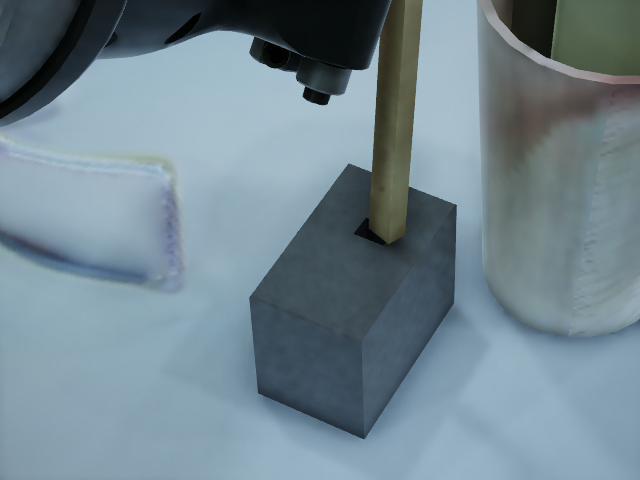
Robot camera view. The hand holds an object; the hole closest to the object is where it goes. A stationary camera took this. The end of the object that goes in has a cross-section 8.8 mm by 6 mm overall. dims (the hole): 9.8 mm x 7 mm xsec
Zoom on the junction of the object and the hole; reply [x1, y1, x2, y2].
[330, 140, 490, 300]
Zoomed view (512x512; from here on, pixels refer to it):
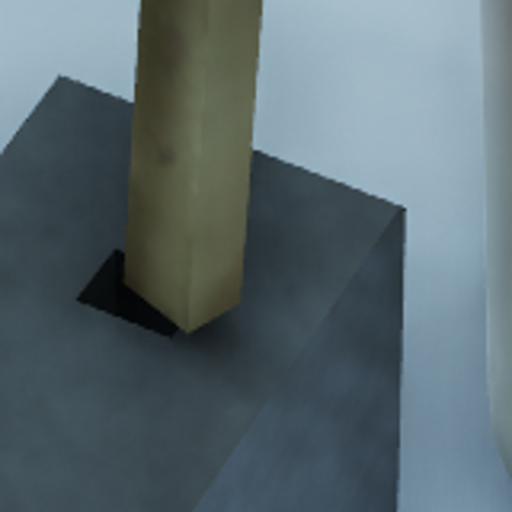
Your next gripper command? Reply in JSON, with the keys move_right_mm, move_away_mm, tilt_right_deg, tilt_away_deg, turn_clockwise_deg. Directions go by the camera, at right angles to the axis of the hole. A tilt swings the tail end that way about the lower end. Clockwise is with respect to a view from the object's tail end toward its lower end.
{"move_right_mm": -3.4, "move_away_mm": 2.0, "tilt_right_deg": -3, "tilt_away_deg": -4, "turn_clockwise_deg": -20}
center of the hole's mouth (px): [143, 293]
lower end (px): [181, 294]
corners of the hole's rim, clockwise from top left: [113, 247], [210, 286], [173, 339], [75, 300]
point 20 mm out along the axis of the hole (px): [140, 140]
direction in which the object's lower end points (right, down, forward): [-0.02, 0.70, 0.71]
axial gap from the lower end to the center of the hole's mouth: 2.1 mm
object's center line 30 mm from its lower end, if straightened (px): [178, 61]
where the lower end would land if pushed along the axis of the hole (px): [181, 310]
